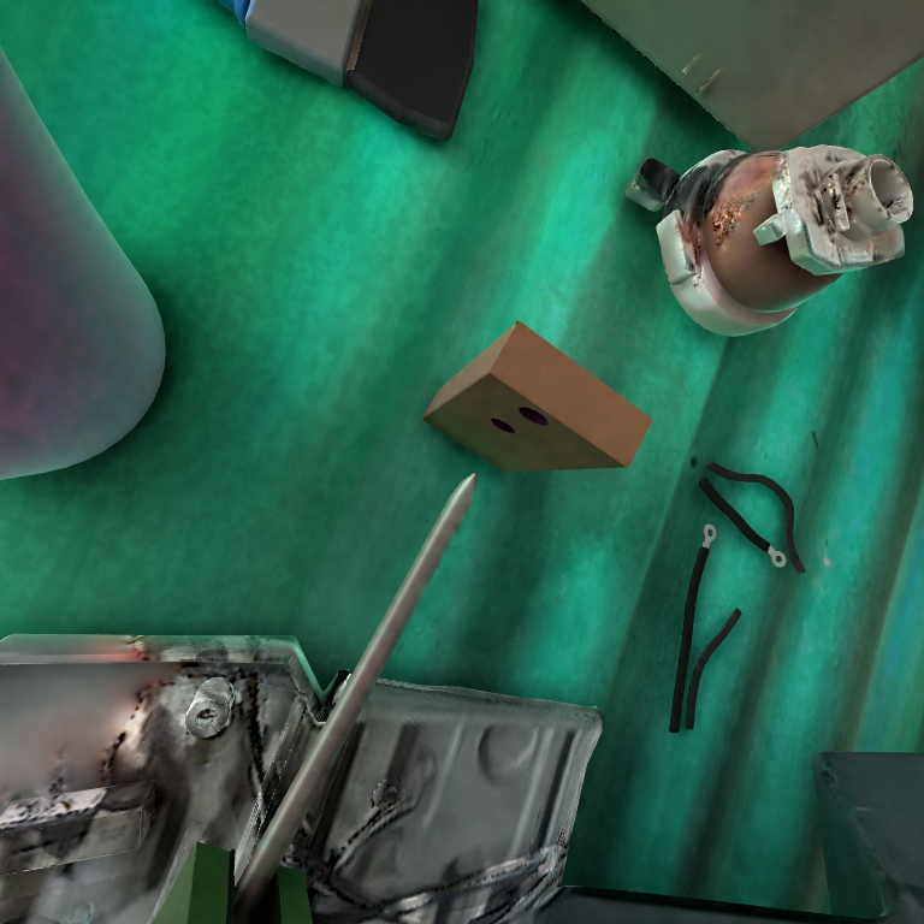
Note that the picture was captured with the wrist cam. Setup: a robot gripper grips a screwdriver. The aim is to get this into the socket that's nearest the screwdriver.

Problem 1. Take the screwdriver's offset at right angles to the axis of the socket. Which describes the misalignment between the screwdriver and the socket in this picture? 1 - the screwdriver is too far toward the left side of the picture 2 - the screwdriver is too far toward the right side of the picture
1

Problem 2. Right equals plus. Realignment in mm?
6 mm

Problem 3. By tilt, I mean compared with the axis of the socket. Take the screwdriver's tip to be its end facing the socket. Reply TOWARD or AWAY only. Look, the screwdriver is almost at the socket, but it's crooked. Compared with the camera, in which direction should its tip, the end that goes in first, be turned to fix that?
TOWARD

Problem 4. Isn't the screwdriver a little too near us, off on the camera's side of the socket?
Yes

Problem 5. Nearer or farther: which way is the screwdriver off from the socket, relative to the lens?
Nearer

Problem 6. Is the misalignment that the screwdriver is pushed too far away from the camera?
No
